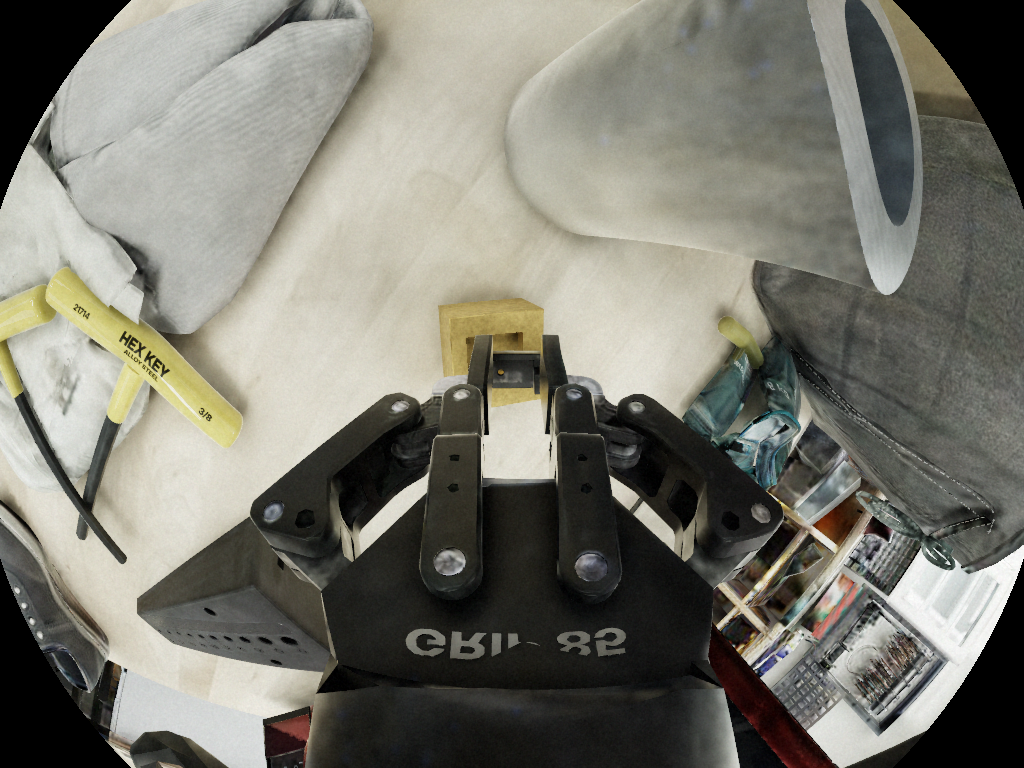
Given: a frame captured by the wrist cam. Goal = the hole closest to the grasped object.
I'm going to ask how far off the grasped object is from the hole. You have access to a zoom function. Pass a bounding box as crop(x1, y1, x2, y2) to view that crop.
crop(450, 290, 580, 420)
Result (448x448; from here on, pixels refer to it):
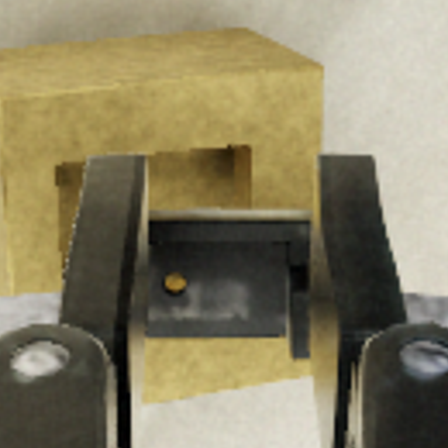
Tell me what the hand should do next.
Tilt the grasped object's back end 20° to the right, pivoting on its leading end. Move the grasped object 5.0 mm to the left and 2.3 mm toward the top of the picture. Then guide it straight in.
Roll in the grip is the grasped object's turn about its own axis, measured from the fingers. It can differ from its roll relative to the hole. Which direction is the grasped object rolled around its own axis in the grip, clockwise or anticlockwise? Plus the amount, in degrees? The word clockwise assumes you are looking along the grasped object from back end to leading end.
Anticlockwise, 2°
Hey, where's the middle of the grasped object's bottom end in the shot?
(226, 272)
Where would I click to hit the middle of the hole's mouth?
(158, 227)
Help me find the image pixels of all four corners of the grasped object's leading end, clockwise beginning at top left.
(131, 208), (319, 205), (317, 333), (137, 336)
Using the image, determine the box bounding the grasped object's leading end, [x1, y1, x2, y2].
[131, 205, 319, 336]
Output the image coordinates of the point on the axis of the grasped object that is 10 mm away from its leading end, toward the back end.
(228, 303)
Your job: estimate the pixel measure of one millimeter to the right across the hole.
7.4
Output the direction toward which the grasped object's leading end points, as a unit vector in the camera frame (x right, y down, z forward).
[-0.01, -0.40, 0.92]
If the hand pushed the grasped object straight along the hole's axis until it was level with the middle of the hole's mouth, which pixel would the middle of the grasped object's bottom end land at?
(194, 240)
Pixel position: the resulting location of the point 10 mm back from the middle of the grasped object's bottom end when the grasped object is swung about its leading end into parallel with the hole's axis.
(256, 301)
